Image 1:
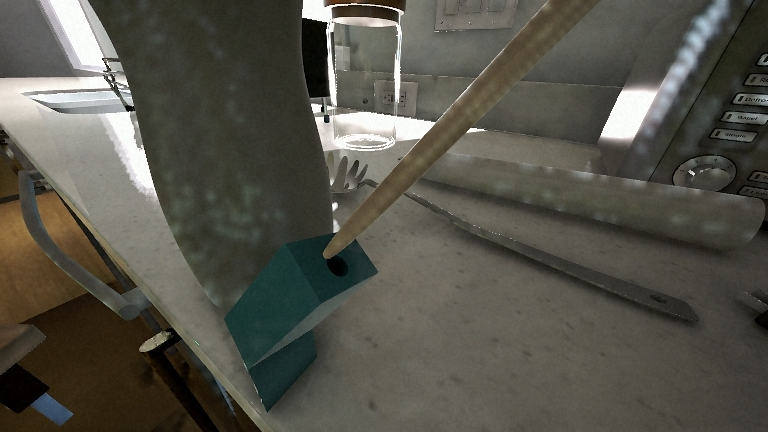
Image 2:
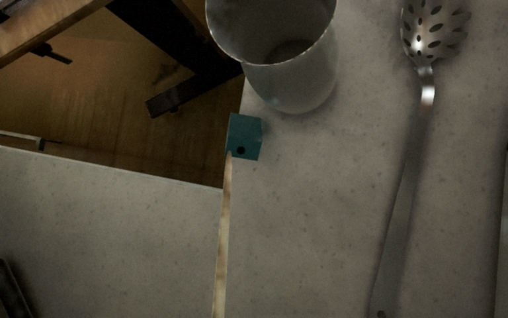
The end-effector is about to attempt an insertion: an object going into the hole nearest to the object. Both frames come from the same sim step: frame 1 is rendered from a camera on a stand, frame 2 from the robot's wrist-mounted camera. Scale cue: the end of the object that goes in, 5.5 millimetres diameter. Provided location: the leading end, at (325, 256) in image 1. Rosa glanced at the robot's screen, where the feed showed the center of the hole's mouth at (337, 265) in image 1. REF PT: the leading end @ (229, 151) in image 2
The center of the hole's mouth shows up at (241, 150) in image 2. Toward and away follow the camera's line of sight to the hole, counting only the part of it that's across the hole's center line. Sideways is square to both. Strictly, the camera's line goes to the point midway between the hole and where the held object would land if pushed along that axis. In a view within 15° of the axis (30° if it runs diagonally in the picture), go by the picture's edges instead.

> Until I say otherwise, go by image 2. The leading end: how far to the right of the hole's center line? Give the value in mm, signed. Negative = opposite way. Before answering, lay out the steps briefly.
Leading end at (229, 151), hole at (241, 150)
Gap along the axis ≈ 7.2 mm
Pushed straight in, it lands at (229, 147)
Its miss has a component of 11.3 px to the left
Scale that way ≈ 1.15 px/mm
Offset = 11.3 / 1.15 = 9.8 mm
Final answer: -9.8
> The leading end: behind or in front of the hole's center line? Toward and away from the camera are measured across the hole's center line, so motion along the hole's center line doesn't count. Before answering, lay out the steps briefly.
Image 2: leading end at (229, 151), hole at (241, 150)
Image 1: leading end at (325, 256), hole at (337, 265)
Let g be the gap along the axis, d the offset away from image 2's camera, and s the offset to the right in image 2
s ≈ -9.8 mm
In image 2 it looks 1.3 mm out along the axis: 0.51 g + 0.86 d + 0.03 s = 1.3
In image 1 it looks -0.6 mm out along the axis: 0.75 g - 0.11 d + 0.65 s = -0.6
Solving: g = 7.3 mm, d = -2.5 mm
Final answer: In front
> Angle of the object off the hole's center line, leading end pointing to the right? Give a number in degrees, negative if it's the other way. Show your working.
Leading end at (229, 151)
50 mm back along its center line: (226, 187)
If it were straight, that would be at (226, 187)
The difference has a component of 0.8 px to the right
At about 1.39 px/mm, that's 0.8 / 1.39 = 0.6 mm
Its back end leans asin(0.6 / 50) = 1° that way, so its leading end points to the left
Final answer: -1
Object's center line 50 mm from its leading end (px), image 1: (471, 106)
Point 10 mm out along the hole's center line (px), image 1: (356, 247)
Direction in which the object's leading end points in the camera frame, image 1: [-0.65, 0.63, 0.43]
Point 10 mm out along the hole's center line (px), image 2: (240, 156)
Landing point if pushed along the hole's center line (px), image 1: (312, 270)
